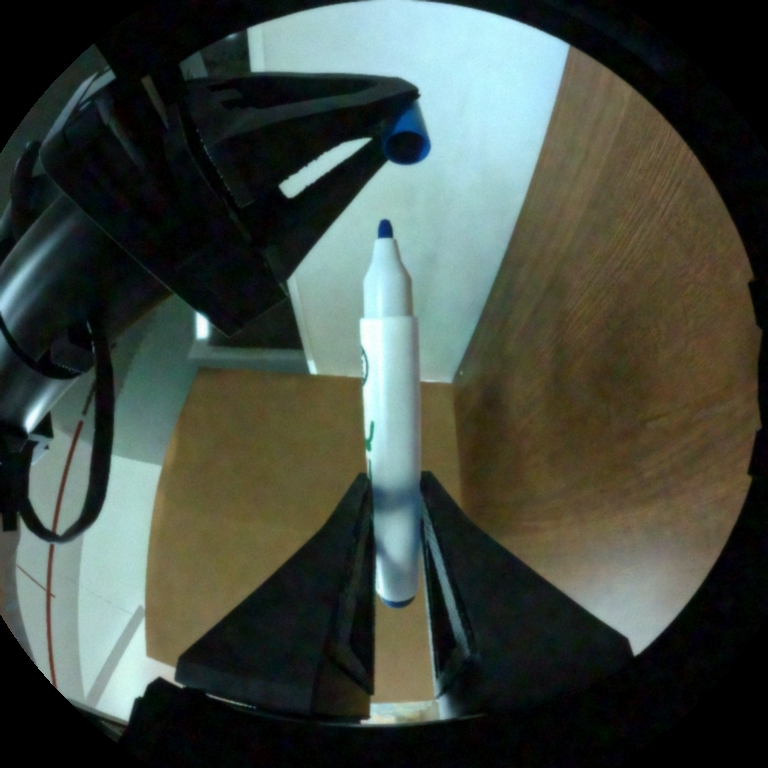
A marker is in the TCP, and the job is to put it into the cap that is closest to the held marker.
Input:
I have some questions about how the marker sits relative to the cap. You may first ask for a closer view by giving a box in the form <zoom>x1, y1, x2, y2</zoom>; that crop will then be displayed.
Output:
<zoom>250, 80, 530, 360</zoom>
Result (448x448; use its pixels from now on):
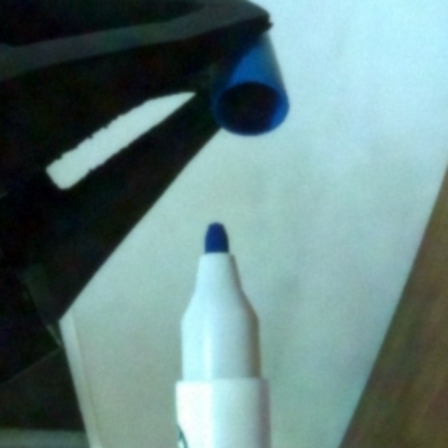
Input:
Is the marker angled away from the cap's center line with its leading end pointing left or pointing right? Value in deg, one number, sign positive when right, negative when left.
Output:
2
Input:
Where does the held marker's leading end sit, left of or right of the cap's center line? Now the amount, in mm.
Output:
left, 8 mm
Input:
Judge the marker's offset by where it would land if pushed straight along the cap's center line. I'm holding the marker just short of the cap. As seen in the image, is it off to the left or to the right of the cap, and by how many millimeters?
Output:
To the left, 8 mm
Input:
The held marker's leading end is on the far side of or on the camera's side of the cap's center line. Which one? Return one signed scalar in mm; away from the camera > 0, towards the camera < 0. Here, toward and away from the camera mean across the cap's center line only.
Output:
4
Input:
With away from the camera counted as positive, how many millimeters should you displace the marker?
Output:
-4 mm
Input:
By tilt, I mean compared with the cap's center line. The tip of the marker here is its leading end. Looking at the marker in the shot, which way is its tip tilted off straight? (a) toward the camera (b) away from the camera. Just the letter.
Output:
a
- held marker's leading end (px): (215, 222)
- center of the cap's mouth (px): (250, 108)
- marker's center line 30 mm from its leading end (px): (222, 394)
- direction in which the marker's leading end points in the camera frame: [-0.04, -0.98, -0.18]
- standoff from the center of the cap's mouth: 28 mm
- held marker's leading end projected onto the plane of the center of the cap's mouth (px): (211, 125)
